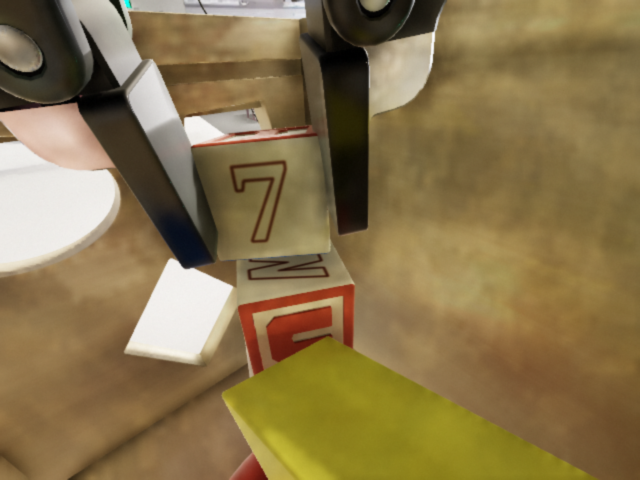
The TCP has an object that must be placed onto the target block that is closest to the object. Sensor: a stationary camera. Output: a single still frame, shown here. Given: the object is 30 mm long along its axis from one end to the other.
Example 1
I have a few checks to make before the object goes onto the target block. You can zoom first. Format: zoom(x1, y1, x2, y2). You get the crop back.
zoom(160, 50, 460, 350)
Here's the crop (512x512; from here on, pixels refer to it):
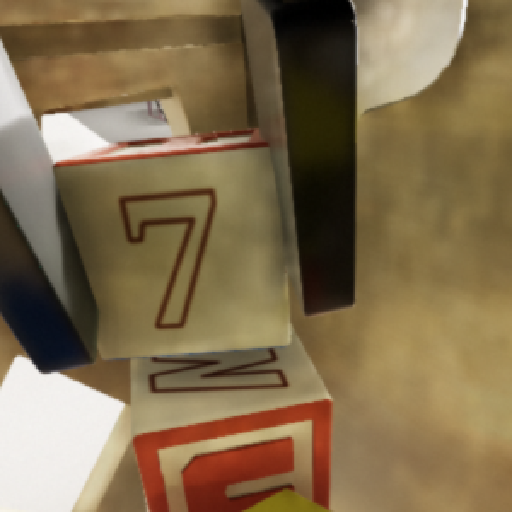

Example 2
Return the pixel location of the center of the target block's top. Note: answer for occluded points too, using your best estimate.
(220, 359)

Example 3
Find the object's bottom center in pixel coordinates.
(207, 317)

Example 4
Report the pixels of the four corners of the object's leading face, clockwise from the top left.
(145, 293), (288, 281), (291, 349), (99, 363)

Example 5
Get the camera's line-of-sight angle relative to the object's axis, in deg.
67

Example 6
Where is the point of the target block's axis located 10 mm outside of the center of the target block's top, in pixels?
(214, 308)

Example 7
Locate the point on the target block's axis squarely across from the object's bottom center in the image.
(218, 345)

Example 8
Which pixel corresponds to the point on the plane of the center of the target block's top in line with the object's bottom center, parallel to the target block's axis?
(208, 331)

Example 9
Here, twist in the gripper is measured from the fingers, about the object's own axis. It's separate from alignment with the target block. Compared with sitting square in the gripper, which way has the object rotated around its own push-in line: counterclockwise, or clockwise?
It has rotated clockwise, by 9 degrees.

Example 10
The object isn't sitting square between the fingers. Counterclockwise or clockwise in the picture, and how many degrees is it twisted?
Clockwise, 9°

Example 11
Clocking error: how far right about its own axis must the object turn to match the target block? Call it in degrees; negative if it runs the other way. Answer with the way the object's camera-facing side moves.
14

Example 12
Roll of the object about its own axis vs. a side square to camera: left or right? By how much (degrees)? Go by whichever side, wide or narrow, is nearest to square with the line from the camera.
11° left

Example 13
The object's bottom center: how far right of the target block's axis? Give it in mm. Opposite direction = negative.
-1.4

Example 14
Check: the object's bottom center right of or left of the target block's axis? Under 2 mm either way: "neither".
neither

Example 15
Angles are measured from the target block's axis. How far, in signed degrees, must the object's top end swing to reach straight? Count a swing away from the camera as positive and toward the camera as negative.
-7°

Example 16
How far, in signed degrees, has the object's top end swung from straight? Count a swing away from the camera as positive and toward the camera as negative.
+7°

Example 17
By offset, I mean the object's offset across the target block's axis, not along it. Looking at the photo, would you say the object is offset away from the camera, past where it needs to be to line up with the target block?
Yes

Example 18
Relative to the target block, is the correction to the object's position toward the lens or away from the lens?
Toward the lens

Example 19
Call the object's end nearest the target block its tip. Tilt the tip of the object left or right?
Left

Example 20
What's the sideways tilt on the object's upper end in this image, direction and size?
Left, 2°

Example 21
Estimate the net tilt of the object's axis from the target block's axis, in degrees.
7
